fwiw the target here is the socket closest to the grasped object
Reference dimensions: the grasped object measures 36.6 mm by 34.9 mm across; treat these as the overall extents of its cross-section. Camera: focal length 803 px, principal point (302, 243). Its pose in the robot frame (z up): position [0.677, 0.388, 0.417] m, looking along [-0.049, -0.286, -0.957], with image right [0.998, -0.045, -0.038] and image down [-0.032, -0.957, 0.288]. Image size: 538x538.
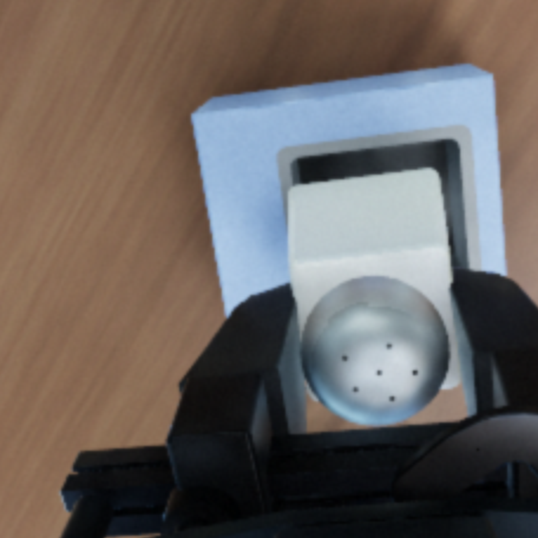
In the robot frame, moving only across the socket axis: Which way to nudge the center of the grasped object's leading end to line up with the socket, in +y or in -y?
+y

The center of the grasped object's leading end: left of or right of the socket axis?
Left

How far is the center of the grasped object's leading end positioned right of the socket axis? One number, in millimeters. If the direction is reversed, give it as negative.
-3.6
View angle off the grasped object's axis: 16 deg

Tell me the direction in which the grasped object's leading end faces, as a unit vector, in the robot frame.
[0.02, -0.01, -1.00]

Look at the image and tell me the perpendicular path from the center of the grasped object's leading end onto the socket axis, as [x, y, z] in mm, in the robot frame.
[3.0, 4.2, 0.0]
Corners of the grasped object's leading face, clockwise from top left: (287, 185), (437, 165), (450, 301), (307, 317)
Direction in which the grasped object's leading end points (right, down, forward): [0.06, -0.28, 0.96]
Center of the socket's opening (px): (381, 225)

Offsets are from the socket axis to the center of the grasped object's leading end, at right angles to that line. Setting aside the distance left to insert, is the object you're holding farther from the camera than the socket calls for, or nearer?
Farther

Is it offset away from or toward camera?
Away
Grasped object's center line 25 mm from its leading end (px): (373, 276)
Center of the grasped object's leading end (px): (370, 244)

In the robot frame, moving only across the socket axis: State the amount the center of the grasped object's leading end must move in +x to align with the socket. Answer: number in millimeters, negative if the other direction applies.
3.0
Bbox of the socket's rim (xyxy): [289, 137, 470, 308]
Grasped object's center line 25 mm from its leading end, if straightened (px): (375, 277)
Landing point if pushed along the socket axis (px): (370, 242)
